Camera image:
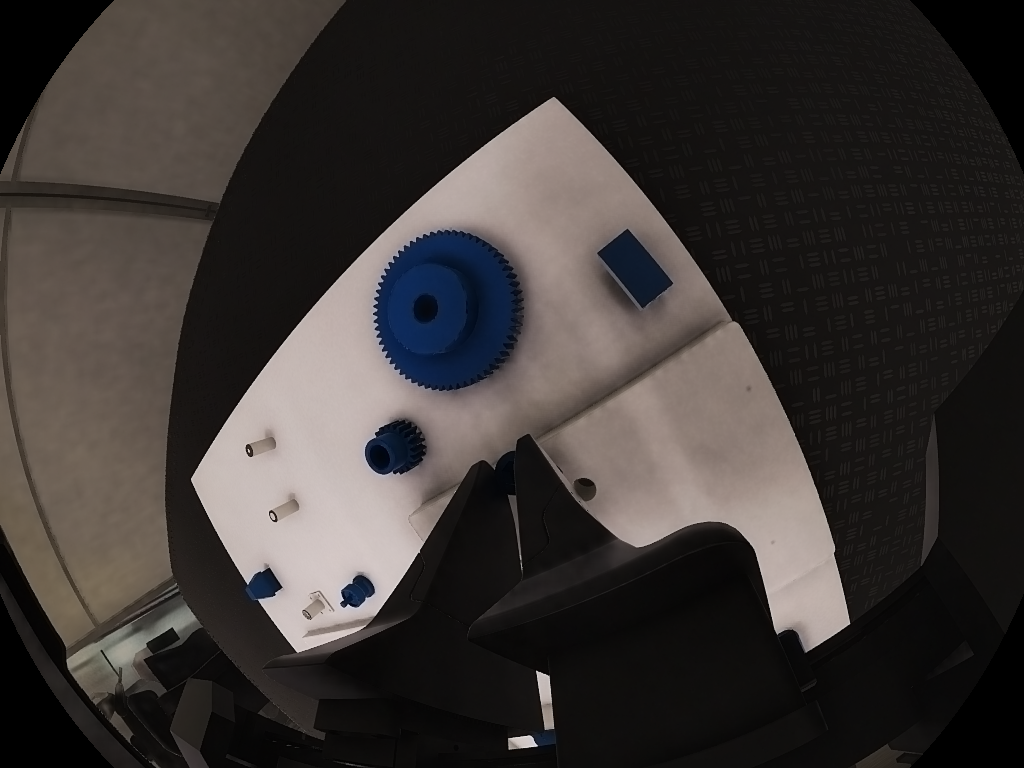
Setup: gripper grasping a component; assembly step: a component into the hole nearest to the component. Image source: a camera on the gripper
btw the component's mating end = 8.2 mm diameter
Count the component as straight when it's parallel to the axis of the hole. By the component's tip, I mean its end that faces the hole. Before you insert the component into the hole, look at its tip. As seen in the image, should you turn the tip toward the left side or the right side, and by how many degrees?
The left side, 20 degrees
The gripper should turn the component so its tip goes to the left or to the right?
So the tip goes to the left.
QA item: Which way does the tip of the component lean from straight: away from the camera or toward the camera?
The tip leans 17° away from the camera.
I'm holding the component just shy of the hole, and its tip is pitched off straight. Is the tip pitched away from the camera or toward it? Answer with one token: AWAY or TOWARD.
AWAY
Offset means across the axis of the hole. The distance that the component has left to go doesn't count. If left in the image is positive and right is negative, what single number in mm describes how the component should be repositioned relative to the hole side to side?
-11.9 mm
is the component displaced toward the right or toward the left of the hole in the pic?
toward the left
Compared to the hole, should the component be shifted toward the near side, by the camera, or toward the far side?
Toward the far side, 1.9 mm.
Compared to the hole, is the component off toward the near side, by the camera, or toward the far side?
Toward the near side, 1.9 mm.
